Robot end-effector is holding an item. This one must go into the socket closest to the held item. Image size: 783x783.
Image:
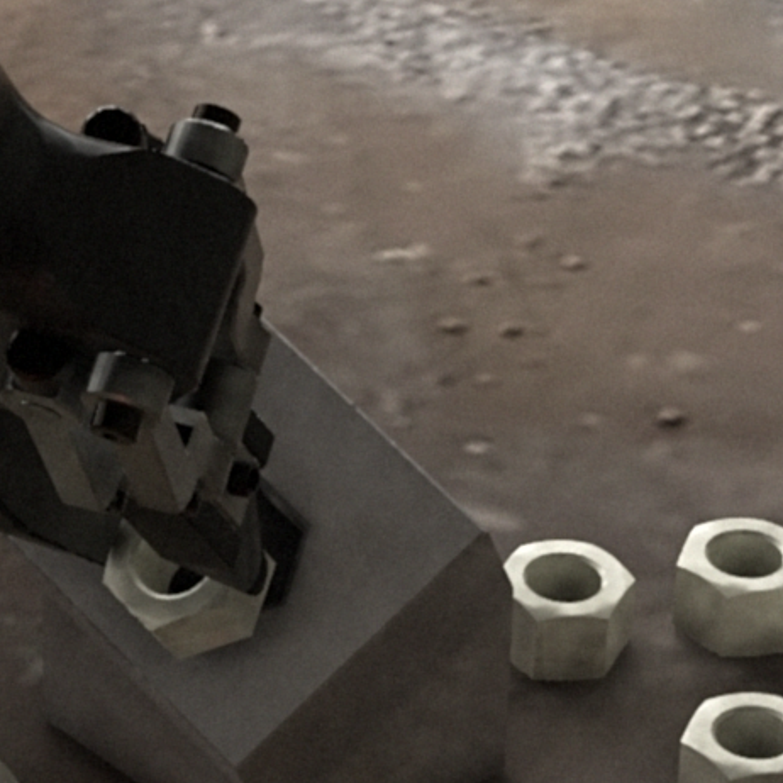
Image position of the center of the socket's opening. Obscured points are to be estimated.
x=228, y=548
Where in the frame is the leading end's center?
x=206, y=591
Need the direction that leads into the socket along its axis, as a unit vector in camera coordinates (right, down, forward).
[0.19, 0.38, 0.90]
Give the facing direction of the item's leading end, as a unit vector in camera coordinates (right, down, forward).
[0.31, 0.42, 0.85]
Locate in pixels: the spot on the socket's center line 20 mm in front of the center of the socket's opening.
x=199, y=501
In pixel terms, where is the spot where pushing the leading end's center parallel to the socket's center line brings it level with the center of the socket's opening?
x=214, y=603
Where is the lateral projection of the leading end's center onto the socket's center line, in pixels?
x=220, y=535
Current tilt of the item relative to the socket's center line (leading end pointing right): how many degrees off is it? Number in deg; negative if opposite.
7
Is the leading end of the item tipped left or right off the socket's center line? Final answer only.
right
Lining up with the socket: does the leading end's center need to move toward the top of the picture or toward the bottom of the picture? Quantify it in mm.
8.4 mm up
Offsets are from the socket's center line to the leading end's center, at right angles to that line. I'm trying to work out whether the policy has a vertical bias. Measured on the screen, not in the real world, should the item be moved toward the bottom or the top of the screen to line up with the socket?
Top
